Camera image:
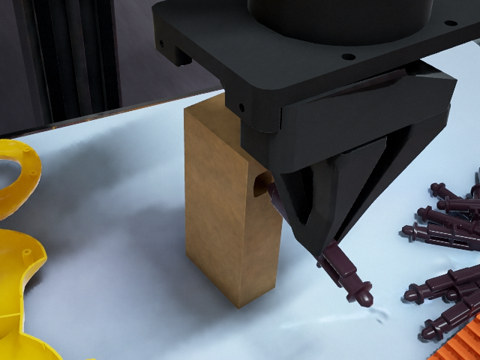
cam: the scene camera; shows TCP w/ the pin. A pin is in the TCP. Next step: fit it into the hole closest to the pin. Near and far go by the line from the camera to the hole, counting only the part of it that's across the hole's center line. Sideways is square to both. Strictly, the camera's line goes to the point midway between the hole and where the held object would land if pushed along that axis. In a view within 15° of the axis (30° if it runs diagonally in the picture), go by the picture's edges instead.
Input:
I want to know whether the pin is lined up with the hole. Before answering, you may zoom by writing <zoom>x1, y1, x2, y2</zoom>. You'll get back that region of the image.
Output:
<zoom>210, 130, 310, 230</zoom>
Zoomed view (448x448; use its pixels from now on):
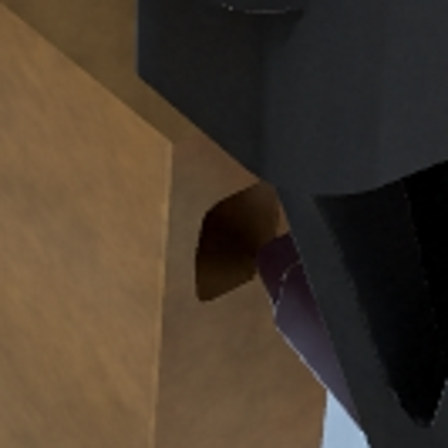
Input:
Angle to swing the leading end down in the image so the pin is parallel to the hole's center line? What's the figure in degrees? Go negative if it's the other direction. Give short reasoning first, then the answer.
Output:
Leading end at (277, 250)
10 mm back along its center line: (338, 323)
If it were straight, that would be at (347, 308)
The difference has a component of 17.7 px down in the image
At about 10.8 px/mm, that's 17.7 / 10.8 = 1.6 mm
Its tail end leans asin(1.6 / 10) = 9° that way, so its leading end points up in the image
Answer: +9
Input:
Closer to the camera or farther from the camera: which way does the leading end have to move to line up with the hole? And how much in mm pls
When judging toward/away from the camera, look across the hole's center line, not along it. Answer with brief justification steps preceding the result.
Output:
Leading end at (277, 250), hole at (237, 240)
Gap along the axis ≈ 4.8 mm
Pushed straight in, it lands at (245, 223)
Its miss has a component of 5.1 px closer to the camera
Scale that way ≈ 5.82 px/mm
Offset = 5.1 / 5.82 = 0.9 mm
Answer: farther, 0.9 mm
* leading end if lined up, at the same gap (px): (269, 267)
